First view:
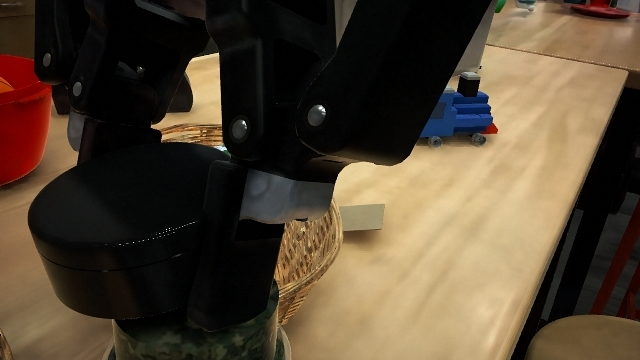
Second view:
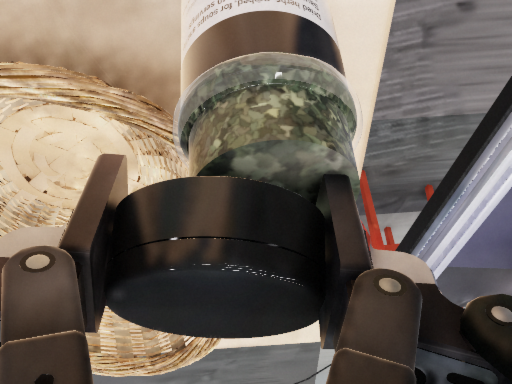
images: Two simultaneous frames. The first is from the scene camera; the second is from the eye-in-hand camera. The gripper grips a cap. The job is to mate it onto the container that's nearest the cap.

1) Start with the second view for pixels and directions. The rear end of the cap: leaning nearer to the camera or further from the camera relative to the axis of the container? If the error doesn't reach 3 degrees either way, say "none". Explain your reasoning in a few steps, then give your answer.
If it were straight, the cap would be seen about 56° from end-on
It's seen about 65° from end-on
Its rear end leans 65 - 56 = 9° further from the camera, so its leading end points nearer to the camera
Answer: further
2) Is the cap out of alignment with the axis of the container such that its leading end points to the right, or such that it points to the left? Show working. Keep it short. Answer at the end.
Leading end at (220, 228)
10 mm back along its center line: (218, 268)
If it were straight, that would be at (222, 265)
The difference has a component of 4.2 px to the left
At about 4.42 px/mm, that's 4.2 / 4.42 = 1.0 mm
Its rear end leans asin(1.0 / 10) = 6° that way, so its leading end points to the right
Answer: right
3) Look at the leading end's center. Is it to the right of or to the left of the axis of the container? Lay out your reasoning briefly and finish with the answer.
Leading end at (220, 228), container at (274, 196)
Gap along the axis ≈ 7.6 mm
Pushed straight on, it lands at (219, 202)
Its miss has a component of 55.1 px to the left
Scale that way ≈ 4.13 px/mm
Offset = 55.1 / 4.13 = 13.3 mm
Answer: left
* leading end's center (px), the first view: (155, 250)
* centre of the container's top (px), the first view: (197, 292)
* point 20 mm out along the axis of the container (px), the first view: (196, 224)
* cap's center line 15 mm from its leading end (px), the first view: (142, 201)
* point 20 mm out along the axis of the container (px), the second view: (282, 269)
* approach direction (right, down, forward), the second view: [-0.07, -0.80, 0.60]
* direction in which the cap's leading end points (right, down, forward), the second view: [0.02, -0.88, 0.48]
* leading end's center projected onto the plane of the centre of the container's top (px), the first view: (157, 275)
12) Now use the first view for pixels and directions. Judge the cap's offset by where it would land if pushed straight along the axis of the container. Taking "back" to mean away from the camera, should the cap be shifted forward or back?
forward
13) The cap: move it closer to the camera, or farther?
Closer
